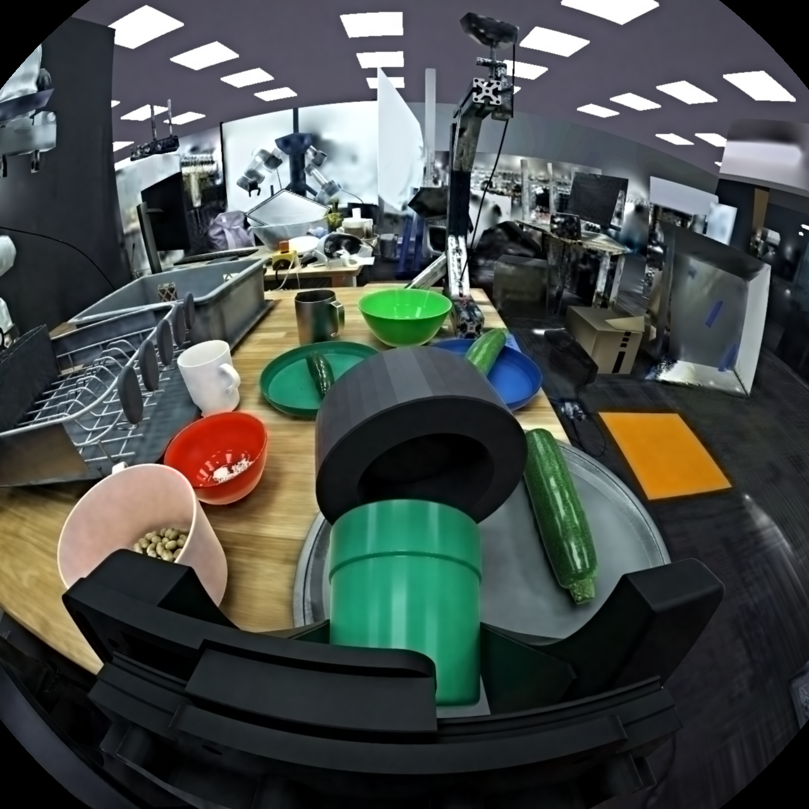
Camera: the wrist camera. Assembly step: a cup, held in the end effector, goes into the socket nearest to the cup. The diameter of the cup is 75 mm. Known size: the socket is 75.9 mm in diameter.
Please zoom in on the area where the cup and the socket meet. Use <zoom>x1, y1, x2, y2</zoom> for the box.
<zoom>240, 280, 630, 670</zoom>
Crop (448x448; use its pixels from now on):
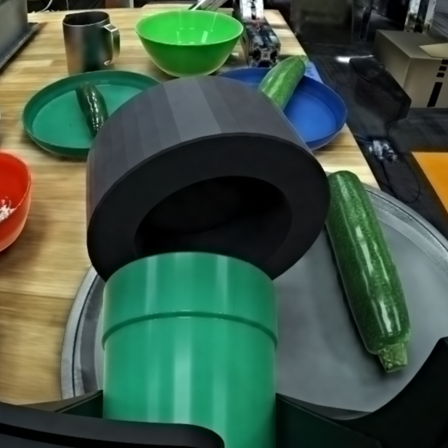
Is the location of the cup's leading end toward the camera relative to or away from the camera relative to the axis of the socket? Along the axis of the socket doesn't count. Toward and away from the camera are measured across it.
Away
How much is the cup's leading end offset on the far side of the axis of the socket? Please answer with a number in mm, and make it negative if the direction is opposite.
7
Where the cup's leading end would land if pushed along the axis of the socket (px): [179, 258]
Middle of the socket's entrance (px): [215, 239]
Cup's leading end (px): [189, 301]
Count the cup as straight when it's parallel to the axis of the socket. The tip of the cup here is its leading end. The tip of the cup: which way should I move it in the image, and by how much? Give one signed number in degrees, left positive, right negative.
12°
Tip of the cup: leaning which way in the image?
Right
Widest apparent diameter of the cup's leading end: 171 px
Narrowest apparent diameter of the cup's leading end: 87 px
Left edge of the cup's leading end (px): [108, 306]
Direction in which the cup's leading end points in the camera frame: [0.01, -0.61, 0.80]
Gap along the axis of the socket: 25 mm
